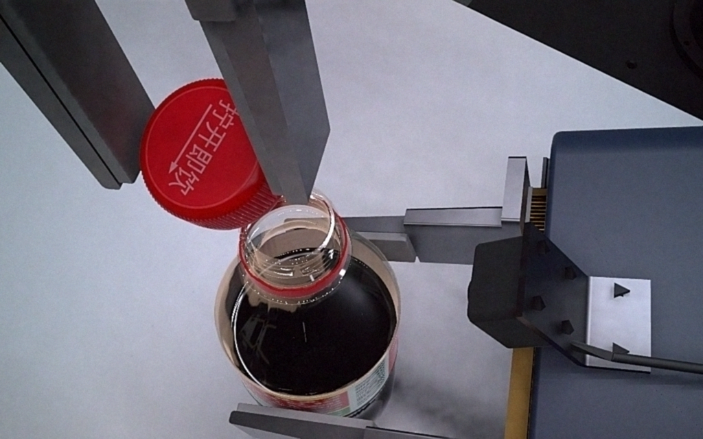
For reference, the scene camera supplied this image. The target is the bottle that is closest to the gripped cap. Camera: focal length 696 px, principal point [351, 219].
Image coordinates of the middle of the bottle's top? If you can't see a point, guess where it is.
[288, 221]
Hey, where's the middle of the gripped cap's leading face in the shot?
[228, 161]
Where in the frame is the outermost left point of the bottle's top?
[241, 234]
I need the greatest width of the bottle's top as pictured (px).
96
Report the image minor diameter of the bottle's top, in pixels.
83
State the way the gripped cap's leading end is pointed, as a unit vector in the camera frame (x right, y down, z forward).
[0.25, 0.16, 0.96]
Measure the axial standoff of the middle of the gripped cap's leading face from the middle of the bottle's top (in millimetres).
35.5
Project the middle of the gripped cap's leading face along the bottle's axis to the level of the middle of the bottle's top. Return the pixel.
[254, 237]
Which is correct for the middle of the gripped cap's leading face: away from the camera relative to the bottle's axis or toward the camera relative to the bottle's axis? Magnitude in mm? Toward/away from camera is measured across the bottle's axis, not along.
1.9 mm toward
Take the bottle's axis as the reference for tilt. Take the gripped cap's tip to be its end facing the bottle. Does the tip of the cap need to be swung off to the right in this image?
No.
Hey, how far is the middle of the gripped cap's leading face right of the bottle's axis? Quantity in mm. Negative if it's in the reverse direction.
-9.6
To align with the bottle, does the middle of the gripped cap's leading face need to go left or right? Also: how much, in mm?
9.6 mm right
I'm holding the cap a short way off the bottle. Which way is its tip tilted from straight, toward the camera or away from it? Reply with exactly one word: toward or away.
away
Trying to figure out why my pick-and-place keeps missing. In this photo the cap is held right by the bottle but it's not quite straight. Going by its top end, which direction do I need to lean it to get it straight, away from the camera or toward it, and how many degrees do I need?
Away from the camera, 15°
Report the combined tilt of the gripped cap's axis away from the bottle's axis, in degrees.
23
